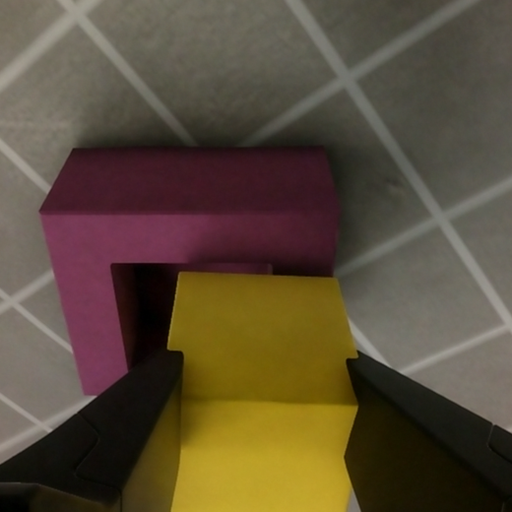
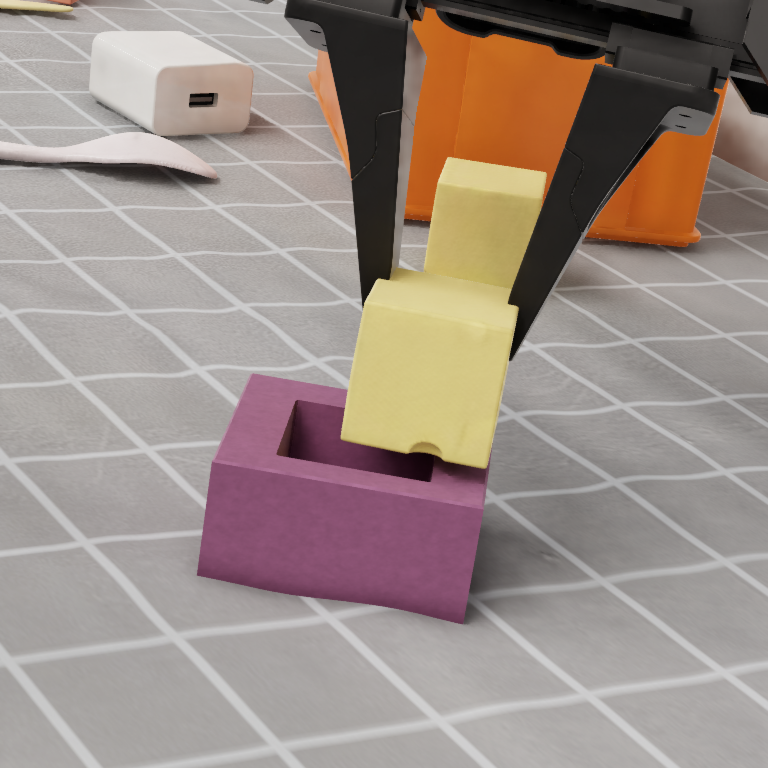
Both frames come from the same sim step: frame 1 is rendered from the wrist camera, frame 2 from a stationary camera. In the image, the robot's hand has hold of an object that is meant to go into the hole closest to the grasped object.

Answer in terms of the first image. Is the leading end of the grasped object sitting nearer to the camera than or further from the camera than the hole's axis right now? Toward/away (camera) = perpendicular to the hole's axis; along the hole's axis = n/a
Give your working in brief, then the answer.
The first image: leading end at x=254, y=335, hole at x=195, y=324
The second image: leading end at x=421, y=433, hole at x=361, y=439
Let g be the gap along the axis, d the offset away from the first image's camera, and s the offset to the right in the first image
s ≈ 13.8 mm
In the first image it looks 1.2 mm out along the axis: 0.7 g + 0.71 d - 0.05 s = 1.2
In the second image it looks 3.6 mm out along the axis: 0.93 g - 0.38 d - 0.03 s = 3.6
Solving: g = 3.9 mm, d = -1.1 mm
Answer: nearer
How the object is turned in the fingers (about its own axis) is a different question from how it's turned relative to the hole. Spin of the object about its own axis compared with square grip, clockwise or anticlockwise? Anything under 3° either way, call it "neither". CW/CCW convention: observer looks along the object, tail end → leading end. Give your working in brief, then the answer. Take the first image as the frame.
Across its leading end, its midline runs from x=179, y=331 to x=329, y=338
Square in the fingers, that would run from x=179, y=330 to x=329, y=339
So it's rolled about 1° anticlockwise
Answer: neither
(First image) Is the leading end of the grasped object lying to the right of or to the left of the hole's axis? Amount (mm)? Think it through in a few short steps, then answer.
Leading end at x=254, y=335, hole at x=195, y=324
Gap along the axis ≈ 3.9 mm
Pushed straight in, it lands at x=254, y=323
Its miss has a component of 58.5 px to the right
Scale that way ≈ 4.24 px/mm
Offset = 58.5 / 4.24 = 13.8 mm
Answer: right, 13.8 mm
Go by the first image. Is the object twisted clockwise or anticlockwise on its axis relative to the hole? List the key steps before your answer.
Across its leading end, its midline runs from x=179, y=331 to x=329, y=338
Matched to the hole, that would run from x=179, y=334 to x=330, y=335
So it's rolled about 3° clockwise
Answer: clockwise
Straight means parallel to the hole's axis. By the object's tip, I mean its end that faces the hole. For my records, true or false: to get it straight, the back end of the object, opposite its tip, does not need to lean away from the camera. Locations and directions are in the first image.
False
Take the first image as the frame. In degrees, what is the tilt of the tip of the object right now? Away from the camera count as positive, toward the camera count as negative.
+4°
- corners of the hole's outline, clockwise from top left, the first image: x=109, y=262, x=274, y=263, x=270, y=377, x=128, y=375
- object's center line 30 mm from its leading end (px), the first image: x=258, y=445
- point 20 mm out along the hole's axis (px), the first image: x=189, y=392
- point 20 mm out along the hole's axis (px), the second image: x=373, y=361
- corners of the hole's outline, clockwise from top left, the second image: x=296, y=399, x=441, y=424, x=430, y=482, x=275, y=455
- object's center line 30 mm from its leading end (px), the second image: x=442, y=313
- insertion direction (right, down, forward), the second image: [-0.15, 0.92, 0.35]
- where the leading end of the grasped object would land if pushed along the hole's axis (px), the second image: x=418, y=448
